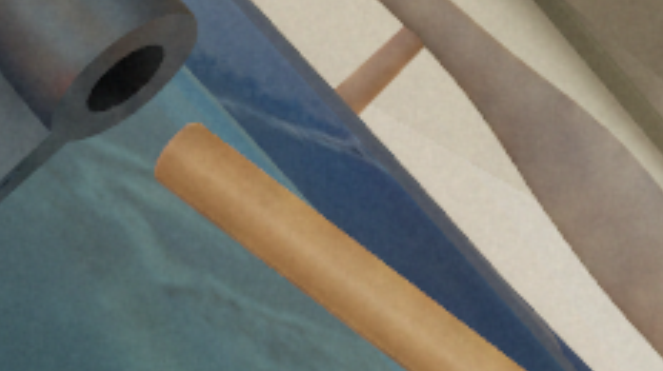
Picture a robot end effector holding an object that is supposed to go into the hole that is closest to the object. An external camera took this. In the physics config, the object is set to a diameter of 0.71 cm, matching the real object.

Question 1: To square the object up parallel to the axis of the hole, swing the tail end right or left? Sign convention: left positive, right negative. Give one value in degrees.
12
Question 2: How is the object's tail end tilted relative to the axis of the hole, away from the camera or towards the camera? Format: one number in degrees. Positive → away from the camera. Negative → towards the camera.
3
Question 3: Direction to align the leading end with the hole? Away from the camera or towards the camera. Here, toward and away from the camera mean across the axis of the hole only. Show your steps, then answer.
Leading end at (174, 149), hole at (126, 78)
Gap along the axis ≈ 7.6 mm
Pushed straight in, it lands at (127, 93)
Its miss has a component of 11.8 px away from the camera
Scale that way ≈ 3.73 px/mm
Offset = 11.8 / 3.73 = 3.2 mm
=> Towards
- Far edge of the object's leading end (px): (180, 156)
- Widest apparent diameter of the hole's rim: 98 px
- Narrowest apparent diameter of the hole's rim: 36 px
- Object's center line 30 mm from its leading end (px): (416, 332)
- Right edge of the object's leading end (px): (197, 120)
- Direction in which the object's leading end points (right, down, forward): [-0.79, -0.60, 0.11]
